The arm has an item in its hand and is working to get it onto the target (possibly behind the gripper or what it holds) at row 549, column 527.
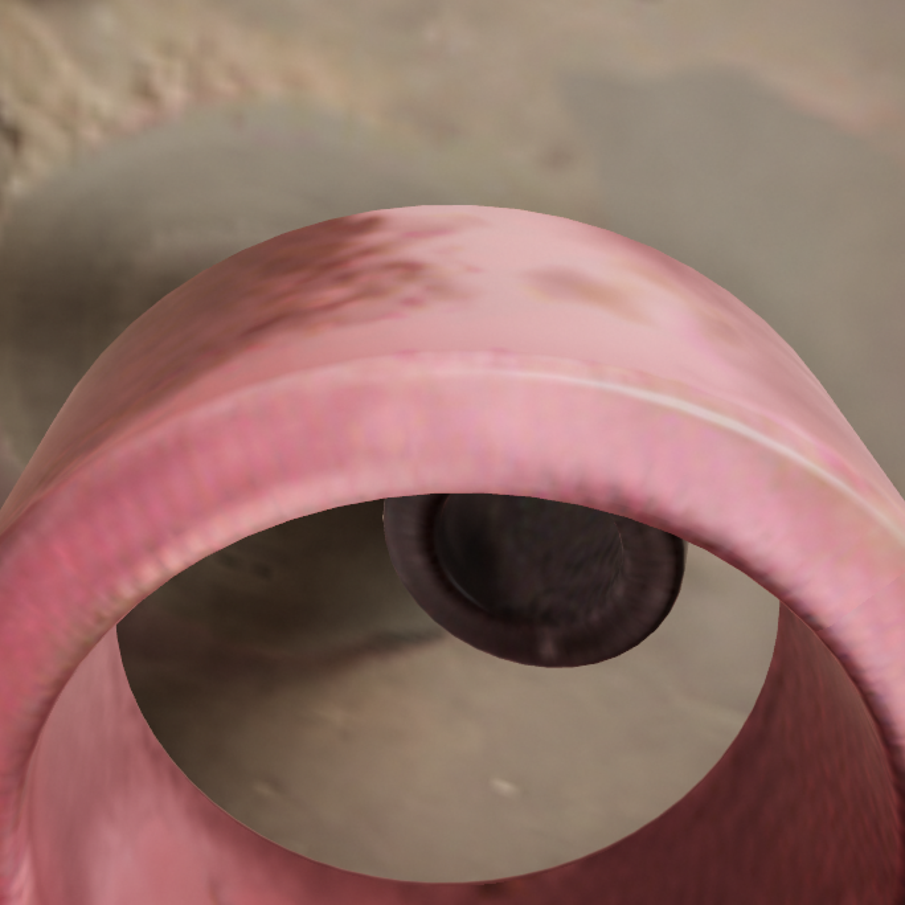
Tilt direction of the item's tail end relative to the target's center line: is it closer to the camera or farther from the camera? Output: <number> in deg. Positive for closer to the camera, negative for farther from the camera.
10

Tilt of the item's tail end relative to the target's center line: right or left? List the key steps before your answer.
Leading end at (446, 613)
20 mm back along its center line: (453, 789)
If it were straight, that would be at (372, 806)
The difference has a component of 71.0 px right
At about 15.05 px/mm, that's 71.0 / 15.05 = 4.7 mm
Its tail end leans asin(4.7 / 20) = 14° that way, so its leading end points left
Final answer: Right

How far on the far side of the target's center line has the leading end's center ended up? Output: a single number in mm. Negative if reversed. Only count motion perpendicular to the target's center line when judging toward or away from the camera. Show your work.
Leading end at (446, 613), target at (527, 549)
Gap along the axis ≈ 12.6 mm
Pushed straight on, it lands at (481, 521)
Its miss has a component of 10.3 px closer to the camera
Scale that way ≈ 8.85 px/mm
Offset = 10.3 / 8.85 = 1.2 mm
Final answer: -1.2
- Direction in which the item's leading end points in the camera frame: [0.00, -0.30, 0.95]
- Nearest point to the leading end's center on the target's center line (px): (496, 644)
